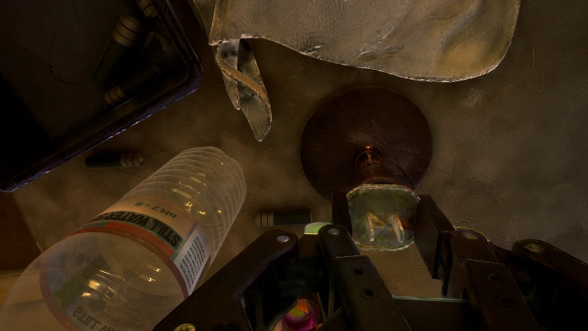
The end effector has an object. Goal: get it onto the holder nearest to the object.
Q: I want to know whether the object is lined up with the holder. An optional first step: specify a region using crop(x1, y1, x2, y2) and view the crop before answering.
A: crop(320, 150, 460, 290)
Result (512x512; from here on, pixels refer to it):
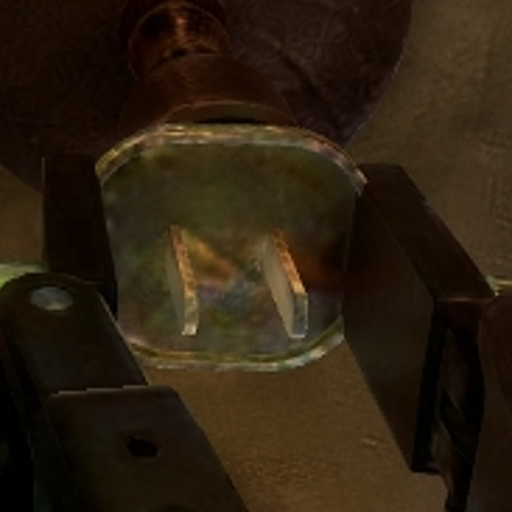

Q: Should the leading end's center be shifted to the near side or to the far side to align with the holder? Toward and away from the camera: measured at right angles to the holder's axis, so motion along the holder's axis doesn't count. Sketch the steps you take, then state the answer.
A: Leading end at x=219, y=243, holder at x=225, y=206
Gap along the axis ≈ 6.6 mm
Pushed straight on, it lands at x=213, y=220
Its miss has a component of 10.5 px to the far side
Scale that way ≈ 6.69 px/mm
Offset = 10.5 / 6.69 = 1.6 mm
Answer: Near side

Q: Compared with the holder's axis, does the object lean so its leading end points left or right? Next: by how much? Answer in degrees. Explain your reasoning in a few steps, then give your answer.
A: Leading end at x=219, y=243
10 mm back along its center line: x=232, y=282
If it were straight, that would be at x=231, y=282
The difference has a component of 1.5 px right
At about 8.26 px/mm, that's 1.5 / 8.26 = 0.2 mm
Its back end leans asin(0.2 / 10) = 1° that way, so its leading end points left
Answer: 1 degree left

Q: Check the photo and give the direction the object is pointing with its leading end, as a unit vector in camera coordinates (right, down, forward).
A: [0.07, -0.34, 0.94]

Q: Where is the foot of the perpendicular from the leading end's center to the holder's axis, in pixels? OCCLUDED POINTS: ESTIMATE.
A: x=232, y=229

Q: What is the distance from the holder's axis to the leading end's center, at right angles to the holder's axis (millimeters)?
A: 2.6
